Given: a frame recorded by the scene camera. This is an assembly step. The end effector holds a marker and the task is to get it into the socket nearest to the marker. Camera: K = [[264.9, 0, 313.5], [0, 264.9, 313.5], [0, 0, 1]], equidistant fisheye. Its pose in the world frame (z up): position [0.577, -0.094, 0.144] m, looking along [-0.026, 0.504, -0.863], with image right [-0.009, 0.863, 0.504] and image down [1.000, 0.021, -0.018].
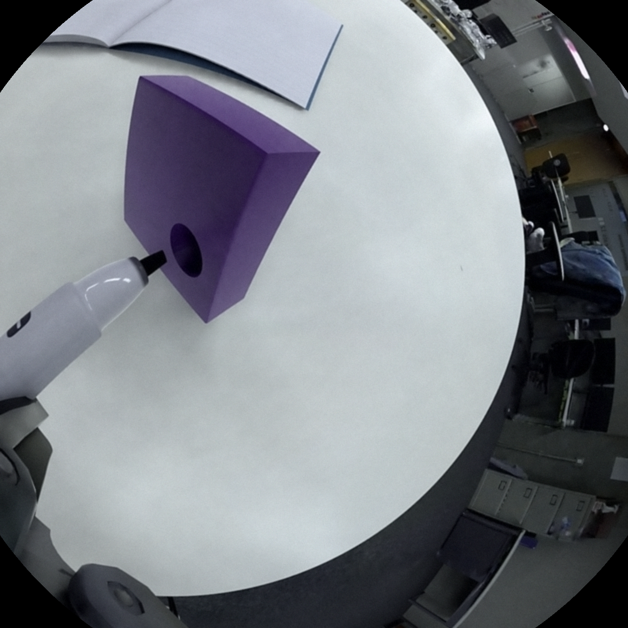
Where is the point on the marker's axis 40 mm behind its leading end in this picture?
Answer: [46, 340]
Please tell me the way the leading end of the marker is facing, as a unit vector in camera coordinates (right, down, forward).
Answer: [0.55, -0.56, 0.62]
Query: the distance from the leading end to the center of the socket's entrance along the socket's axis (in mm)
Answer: 4.9 mm
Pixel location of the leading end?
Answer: [166, 254]
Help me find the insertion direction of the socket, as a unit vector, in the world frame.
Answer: [-0.51, 0.80, -0.32]
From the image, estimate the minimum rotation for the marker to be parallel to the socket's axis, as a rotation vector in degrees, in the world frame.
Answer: [-3, -3, -4]
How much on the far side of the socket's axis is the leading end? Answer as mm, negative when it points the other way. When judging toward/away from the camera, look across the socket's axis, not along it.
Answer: 2.2
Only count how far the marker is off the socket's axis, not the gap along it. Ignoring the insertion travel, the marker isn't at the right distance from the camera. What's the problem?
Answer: It's too far from the camera.
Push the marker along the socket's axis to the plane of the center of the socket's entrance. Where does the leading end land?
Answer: [180, 248]
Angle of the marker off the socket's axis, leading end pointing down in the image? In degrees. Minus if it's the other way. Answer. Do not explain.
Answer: -5
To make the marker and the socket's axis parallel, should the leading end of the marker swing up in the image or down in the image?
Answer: Down
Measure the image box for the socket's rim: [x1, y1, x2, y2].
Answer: [170, 223, 202, 277]
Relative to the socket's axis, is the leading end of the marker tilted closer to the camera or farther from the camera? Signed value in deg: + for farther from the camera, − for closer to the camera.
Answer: -3
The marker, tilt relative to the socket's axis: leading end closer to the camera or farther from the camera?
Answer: Closer
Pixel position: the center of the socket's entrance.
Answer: [185, 251]
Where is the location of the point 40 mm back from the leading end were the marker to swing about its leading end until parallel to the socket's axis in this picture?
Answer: [38, 328]
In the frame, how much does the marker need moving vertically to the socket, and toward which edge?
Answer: 1.3 mm, toward the bottom edge
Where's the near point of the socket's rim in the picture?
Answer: [198, 245]
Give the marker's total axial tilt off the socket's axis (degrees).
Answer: 6 degrees
